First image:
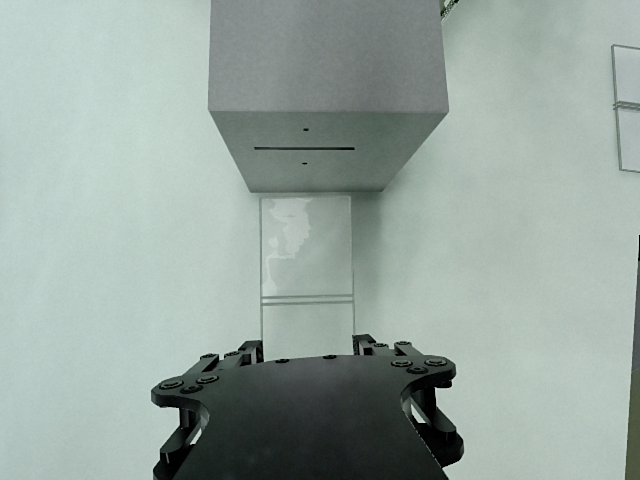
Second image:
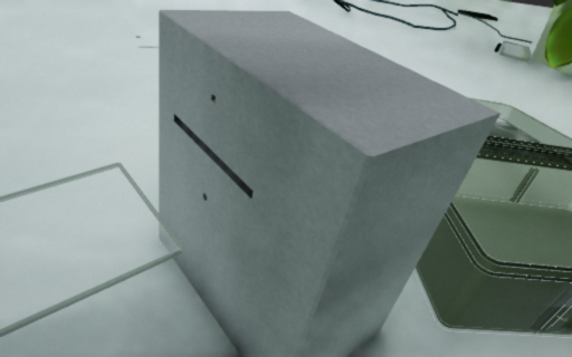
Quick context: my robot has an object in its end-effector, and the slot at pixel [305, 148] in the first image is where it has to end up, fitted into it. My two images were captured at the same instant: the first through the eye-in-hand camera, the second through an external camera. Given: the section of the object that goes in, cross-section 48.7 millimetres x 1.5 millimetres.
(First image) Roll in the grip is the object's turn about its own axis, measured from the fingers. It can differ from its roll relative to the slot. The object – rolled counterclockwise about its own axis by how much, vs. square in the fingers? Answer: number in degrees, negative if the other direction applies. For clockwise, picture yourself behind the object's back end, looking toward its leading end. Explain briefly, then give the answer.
Across its leading end, its midline runs from x=259, y=196 to x=351, y=195
Square in the fingers, that would run from x=259, y=197 to x=351, y=195
So it's rolled about 1° clockwise
Answer: -1
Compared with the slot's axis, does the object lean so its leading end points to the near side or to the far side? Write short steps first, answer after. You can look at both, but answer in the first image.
If it were straight, the object would be seen about 73° from end-on
It's seen about 78° from end-on
Its back end leans 78 - 73 = 5° to the far side, so its leading end points to the near side
Answer: Near side
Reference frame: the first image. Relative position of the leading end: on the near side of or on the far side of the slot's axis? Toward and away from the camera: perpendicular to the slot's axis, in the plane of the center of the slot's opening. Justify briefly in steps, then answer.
The first image: leading end at x=305, y=196, slot at x=305, y=148
The second image: leading end at x=149, y=202, slot at x=208, y=151
Let g be the gap along the axis, d the offset away from the first image's camera, and s the offset to the right in the first image
s ≈ -0.3 mm
In the first image it looks 24.4 mm out along the axis: 0.91 g + 0.42 d = 24.4
In the second image it looks 11.1 mm across the axis (down is positive): 0.81 d + 0.59 s = 11.1
Solving: g = 20.4 mm, d = 13.9 mm
Answer: Far side
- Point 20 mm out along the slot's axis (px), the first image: x=306, y=187
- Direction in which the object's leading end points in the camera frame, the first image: [-0.02, -1.00, 0.07]
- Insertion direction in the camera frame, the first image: [-0.03, -0.99, 0.15]
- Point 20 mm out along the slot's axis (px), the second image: x=149, y=165
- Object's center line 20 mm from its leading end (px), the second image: x=82, y=226
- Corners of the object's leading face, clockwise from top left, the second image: x=119, y=161, x=185, y=248, x=185, y=252, x=120, y=164
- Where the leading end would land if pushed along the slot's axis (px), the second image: x=205, y=185
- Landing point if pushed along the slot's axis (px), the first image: x=304, y=159
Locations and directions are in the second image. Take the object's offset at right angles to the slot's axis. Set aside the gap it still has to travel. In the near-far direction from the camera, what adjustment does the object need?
Move it nearer the camera.
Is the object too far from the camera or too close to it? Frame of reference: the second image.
Too far from the camera, by 9.0 mm.
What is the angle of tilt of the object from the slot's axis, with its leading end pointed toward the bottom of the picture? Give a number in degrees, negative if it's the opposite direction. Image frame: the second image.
-4
